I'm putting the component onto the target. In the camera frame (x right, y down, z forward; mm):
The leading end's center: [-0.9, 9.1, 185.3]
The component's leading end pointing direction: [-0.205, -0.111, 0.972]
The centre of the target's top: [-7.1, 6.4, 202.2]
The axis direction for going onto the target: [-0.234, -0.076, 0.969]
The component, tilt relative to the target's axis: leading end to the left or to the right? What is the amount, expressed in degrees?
2° right
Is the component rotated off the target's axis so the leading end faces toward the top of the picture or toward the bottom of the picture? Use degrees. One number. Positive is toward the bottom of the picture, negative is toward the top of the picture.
-2
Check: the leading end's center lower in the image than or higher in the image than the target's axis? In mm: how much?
1.3 mm lower
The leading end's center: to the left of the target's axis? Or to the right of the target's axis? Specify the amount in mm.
2.0 mm right
